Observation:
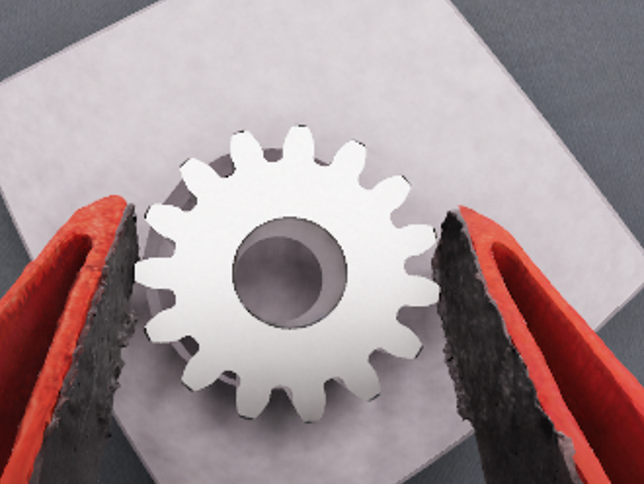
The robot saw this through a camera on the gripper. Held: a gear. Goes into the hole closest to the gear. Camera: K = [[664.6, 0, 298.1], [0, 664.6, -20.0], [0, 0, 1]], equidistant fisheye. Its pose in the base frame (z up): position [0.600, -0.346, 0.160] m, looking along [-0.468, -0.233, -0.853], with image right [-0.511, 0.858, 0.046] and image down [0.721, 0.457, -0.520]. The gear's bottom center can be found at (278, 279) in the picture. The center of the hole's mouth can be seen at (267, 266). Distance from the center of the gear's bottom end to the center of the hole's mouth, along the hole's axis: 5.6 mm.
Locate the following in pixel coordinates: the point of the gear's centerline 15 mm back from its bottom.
(284, 275)
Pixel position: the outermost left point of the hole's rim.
(141, 260)
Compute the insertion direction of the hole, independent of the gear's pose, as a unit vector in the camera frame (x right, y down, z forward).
[-0.05, 0.52, 0.85]
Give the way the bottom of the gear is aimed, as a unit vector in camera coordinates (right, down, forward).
[-0.09, 0.46, 0.88]
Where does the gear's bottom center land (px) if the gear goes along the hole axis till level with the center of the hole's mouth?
(278, 282)
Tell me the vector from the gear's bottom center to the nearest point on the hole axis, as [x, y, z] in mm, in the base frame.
[-1.5, -3.2, 0.0]
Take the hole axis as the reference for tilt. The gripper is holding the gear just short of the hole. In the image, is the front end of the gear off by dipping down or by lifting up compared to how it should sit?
up
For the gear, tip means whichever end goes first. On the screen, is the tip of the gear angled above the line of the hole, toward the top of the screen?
Yes
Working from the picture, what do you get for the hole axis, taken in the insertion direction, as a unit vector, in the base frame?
[0.00, 0.00, -1.00]
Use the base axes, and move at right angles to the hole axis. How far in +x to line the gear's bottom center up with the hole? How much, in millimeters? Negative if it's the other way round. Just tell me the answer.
-1
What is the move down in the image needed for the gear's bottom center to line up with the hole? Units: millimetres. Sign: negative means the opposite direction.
-3
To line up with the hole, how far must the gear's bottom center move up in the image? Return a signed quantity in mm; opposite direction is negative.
3
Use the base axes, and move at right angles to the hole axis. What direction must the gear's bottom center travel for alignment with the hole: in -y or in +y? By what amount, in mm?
-y, 3 mm
